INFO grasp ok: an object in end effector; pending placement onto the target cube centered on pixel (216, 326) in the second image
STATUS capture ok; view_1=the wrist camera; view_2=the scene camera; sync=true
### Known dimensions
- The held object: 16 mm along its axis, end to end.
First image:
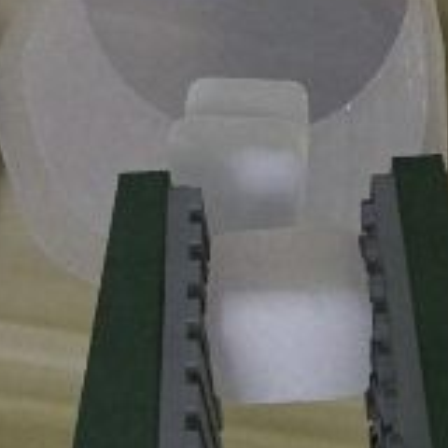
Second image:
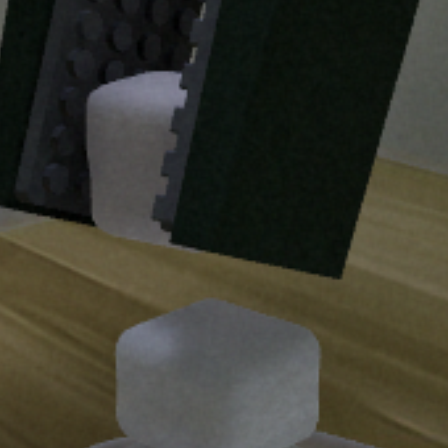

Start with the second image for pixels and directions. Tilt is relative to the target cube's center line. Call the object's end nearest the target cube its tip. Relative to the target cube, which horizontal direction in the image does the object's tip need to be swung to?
Left
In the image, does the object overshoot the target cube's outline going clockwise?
No.
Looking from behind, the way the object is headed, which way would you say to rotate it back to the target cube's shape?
Clockwise.
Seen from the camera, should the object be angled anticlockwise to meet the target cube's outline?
No
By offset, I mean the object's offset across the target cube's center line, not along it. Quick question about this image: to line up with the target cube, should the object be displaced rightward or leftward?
It should be displaced rightward.
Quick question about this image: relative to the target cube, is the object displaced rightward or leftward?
It's displaced leftward.
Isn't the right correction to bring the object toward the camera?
Yes
